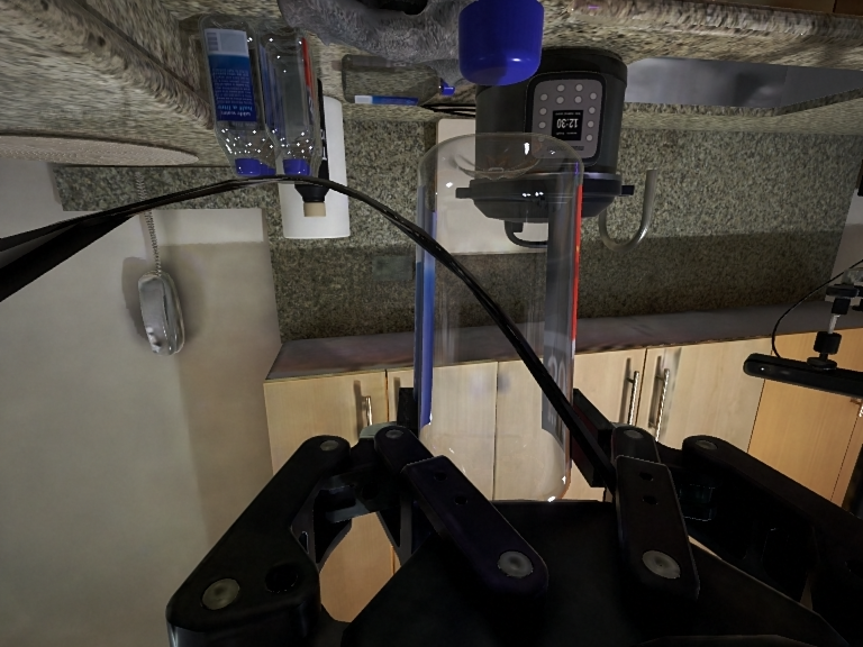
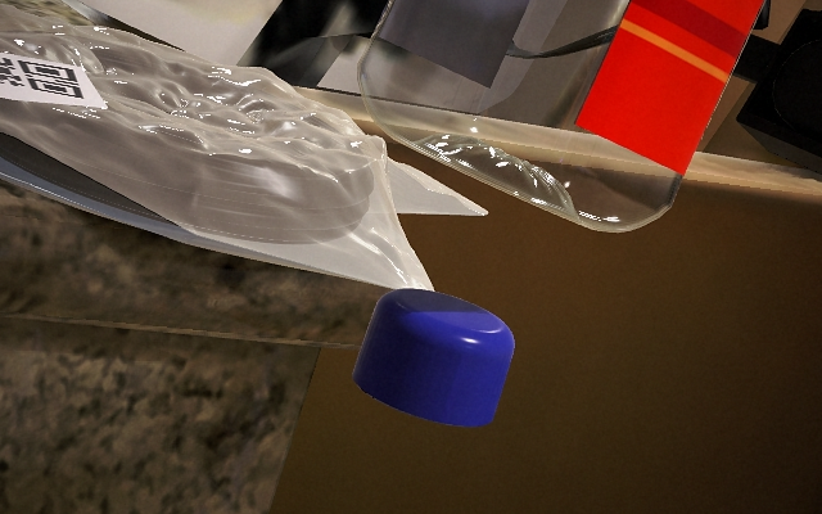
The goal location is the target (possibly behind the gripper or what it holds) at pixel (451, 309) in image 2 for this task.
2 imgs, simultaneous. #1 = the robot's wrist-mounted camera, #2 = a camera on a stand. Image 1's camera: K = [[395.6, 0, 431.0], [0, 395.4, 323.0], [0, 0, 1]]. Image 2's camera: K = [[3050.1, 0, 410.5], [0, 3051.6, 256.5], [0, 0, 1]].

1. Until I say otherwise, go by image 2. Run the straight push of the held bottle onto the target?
No. Tilt the held bottle's rear end 6° left and 11° closer to the camera, pivoting on its leading end. Then slide it straight on.
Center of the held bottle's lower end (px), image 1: x=496, y=155
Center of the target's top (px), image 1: x=498, y=77
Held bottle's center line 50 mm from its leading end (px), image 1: x=492, y=280
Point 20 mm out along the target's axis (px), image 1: x=496, y=133
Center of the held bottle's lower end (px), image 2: x=493, y=184
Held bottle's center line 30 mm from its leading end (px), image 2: x=553, y=52
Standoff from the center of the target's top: 28.1 mm
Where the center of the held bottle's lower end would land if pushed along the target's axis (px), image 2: x=453, y=309
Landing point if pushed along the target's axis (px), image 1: x=498, y=76

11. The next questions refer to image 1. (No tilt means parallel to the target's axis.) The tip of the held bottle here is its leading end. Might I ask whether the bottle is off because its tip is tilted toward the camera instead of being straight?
No

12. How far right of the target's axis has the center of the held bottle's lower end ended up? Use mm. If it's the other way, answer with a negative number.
0.0

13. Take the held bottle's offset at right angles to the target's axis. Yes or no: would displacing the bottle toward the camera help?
No
